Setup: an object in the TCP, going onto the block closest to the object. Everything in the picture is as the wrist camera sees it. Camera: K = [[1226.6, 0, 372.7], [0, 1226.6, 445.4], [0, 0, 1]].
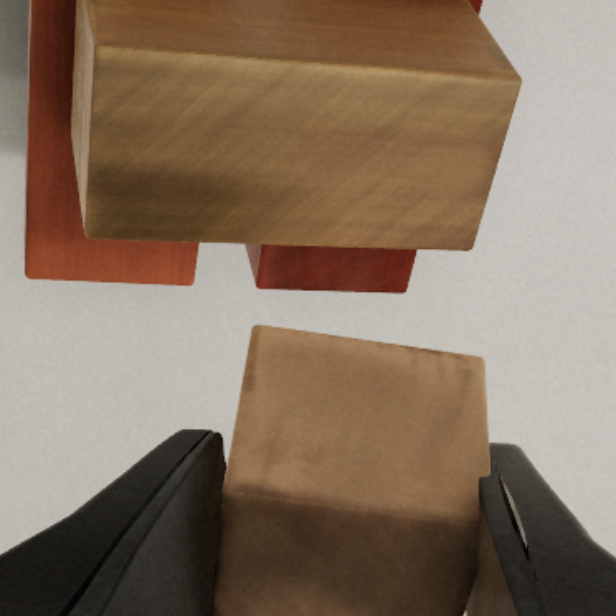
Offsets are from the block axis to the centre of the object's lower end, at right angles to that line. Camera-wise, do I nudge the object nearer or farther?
nearer
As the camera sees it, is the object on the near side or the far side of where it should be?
the far side
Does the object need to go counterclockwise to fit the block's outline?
No
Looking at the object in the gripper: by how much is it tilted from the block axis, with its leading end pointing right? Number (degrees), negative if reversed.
+15
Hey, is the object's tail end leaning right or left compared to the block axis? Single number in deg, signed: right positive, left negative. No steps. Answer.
-15
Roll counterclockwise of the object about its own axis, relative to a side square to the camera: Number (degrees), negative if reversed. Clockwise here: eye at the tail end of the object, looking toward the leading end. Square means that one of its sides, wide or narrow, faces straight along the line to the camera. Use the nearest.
-5
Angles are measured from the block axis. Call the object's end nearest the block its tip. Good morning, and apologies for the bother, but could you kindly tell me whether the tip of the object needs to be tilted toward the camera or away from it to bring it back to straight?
Toward
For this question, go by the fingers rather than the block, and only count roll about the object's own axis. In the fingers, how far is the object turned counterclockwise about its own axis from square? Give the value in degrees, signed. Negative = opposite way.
-8
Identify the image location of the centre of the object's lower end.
[353, 423]
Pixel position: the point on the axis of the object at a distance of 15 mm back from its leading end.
[347, 505]
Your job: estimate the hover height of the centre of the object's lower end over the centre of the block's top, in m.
0.034
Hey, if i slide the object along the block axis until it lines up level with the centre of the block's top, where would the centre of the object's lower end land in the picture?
[304, 273]
